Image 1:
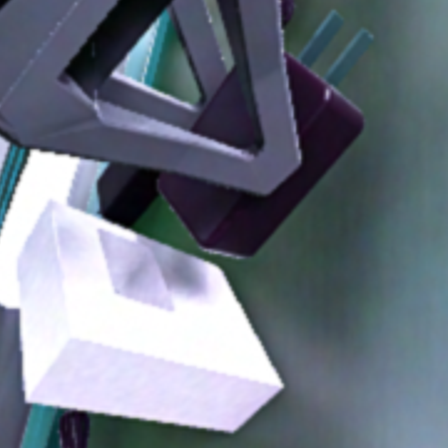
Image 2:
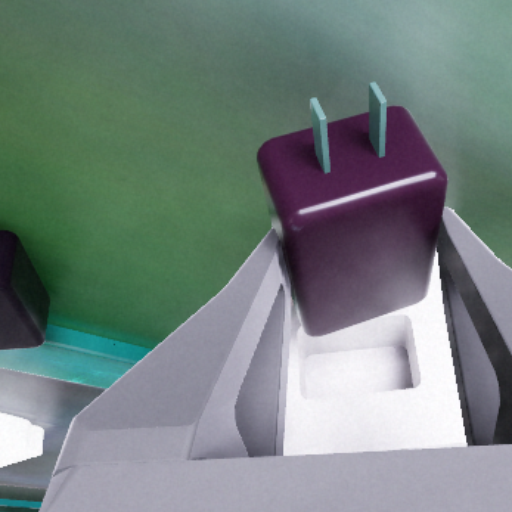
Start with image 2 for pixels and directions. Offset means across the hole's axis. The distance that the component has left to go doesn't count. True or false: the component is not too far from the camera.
False
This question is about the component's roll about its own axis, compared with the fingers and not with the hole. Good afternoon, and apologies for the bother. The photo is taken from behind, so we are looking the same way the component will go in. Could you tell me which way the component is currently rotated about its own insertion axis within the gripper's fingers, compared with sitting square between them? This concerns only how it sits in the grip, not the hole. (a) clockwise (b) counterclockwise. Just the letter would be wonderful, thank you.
b
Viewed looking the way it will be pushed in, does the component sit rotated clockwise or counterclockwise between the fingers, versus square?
counterclockwise
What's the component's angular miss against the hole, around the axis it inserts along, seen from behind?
14 degrees counterclockwise
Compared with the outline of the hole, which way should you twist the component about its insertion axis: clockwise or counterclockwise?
Twist it clockwise.
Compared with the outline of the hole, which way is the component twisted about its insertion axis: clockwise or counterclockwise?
It's twisted counterclockwise.
